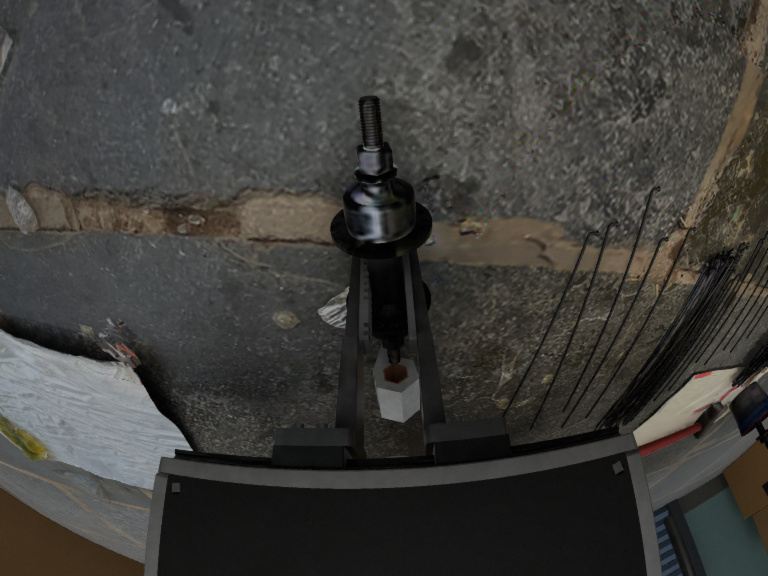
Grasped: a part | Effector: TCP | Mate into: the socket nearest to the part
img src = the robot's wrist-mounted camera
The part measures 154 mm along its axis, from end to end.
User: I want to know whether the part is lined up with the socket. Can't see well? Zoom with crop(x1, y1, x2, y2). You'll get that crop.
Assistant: crop(320, 280, 440, 400)
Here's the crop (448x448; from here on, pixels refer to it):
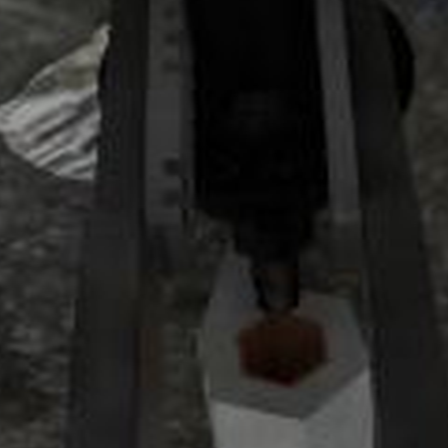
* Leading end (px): (277, 299)

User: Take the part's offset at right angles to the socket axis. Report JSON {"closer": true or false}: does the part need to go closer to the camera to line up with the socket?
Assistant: {"closer": true}
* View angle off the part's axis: 34.0°

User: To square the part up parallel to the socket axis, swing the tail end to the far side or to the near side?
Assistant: Far side
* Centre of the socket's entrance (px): (282, 348)
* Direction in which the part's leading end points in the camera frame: [0.08, 0.71, 0.70]
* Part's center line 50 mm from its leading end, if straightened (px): (256, 70)
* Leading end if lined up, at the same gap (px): (279, 324)
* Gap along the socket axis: 6.7 mm
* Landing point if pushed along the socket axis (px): (280, 325)
